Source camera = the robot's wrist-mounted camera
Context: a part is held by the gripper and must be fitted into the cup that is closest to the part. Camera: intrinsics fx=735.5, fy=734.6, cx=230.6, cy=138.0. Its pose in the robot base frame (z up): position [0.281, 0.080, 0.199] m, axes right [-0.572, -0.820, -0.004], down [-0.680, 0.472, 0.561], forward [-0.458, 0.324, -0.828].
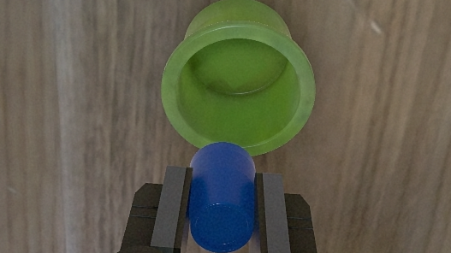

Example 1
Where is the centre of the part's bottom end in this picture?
(222, 169)
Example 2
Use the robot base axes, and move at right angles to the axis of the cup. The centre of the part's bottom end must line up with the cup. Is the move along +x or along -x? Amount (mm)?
-x, 5 mm
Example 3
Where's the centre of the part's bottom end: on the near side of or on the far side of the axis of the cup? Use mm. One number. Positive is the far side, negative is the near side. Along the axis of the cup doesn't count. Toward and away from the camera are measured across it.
-3
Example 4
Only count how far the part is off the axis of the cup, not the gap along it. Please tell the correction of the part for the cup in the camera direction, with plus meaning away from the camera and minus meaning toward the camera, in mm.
+3 mm
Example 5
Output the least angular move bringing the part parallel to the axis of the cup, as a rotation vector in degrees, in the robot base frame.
[-3, -4, 0]
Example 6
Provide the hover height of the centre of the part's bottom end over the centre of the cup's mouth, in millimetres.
45 mm
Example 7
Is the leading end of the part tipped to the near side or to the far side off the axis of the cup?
Far side
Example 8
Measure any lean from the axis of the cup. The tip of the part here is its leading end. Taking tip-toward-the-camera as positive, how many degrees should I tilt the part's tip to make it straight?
5 degrees
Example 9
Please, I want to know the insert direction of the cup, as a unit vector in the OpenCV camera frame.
[0.00, -0.56, 0.83]
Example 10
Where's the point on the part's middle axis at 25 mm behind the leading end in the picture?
(221, 222)
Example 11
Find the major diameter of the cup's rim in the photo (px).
125 px
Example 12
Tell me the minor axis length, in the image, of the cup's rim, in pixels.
107 px
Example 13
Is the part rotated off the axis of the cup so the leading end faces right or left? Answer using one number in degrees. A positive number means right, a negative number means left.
0
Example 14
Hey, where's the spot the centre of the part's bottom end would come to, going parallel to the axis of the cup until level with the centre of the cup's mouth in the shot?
(224, 88)
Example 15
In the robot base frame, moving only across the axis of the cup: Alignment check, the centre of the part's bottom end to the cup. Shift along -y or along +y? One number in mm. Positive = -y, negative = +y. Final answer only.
2
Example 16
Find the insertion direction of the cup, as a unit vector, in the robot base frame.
[0.00, 0.00, -1.00]
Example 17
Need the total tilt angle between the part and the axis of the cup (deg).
5°
